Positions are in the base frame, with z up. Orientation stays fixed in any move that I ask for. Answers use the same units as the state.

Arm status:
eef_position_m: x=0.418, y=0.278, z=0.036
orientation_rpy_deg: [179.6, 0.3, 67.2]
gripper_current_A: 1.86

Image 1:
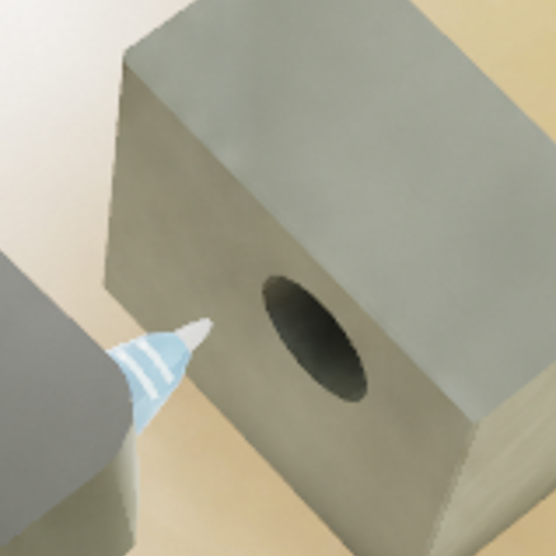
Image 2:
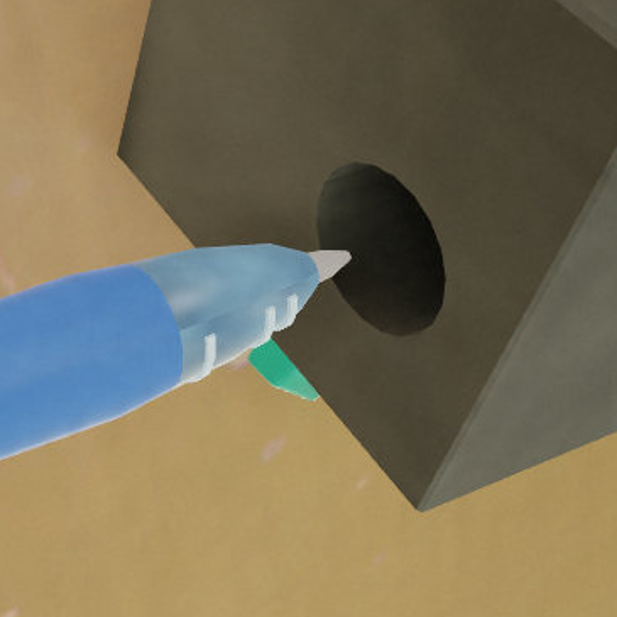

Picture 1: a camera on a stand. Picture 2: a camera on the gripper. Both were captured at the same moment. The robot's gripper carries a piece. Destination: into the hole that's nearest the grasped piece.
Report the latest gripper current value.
1.86 A
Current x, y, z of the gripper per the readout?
x=0.418, y=0.278, z=0.036
